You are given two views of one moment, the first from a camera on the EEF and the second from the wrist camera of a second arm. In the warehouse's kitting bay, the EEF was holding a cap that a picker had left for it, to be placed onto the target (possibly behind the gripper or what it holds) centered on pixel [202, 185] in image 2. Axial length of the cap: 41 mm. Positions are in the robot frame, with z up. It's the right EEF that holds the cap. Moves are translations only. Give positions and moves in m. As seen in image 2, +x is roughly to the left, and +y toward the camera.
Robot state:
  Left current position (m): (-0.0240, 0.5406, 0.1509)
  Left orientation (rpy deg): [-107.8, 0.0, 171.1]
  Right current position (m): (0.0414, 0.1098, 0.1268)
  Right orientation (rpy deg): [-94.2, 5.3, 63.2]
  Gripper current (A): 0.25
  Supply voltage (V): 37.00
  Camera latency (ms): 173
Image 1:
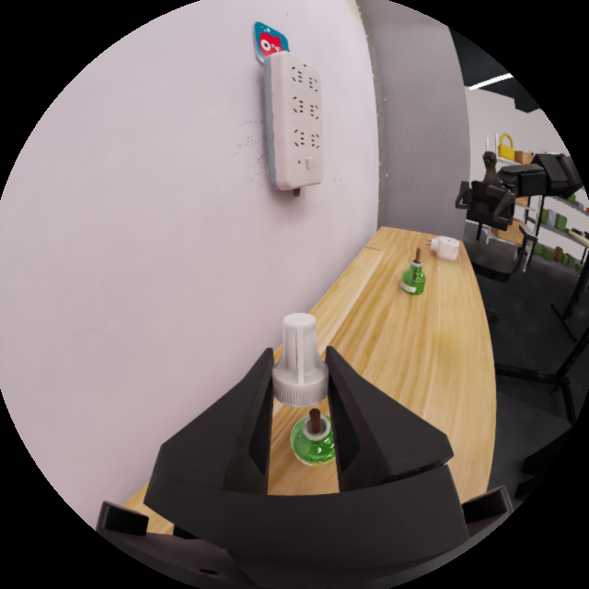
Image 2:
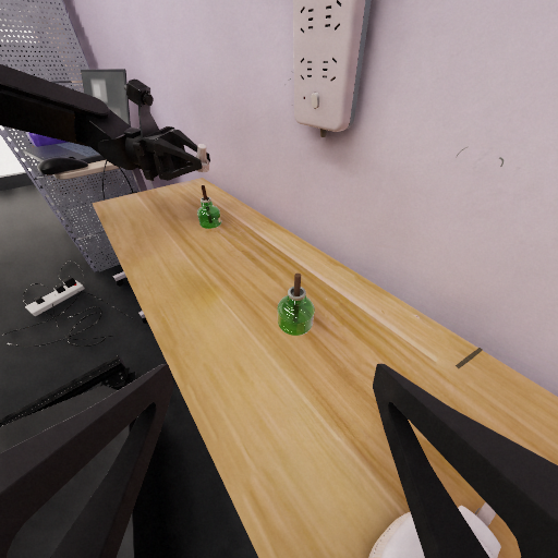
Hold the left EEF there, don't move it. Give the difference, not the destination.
(0.0000, 0.0000, 0.0000)
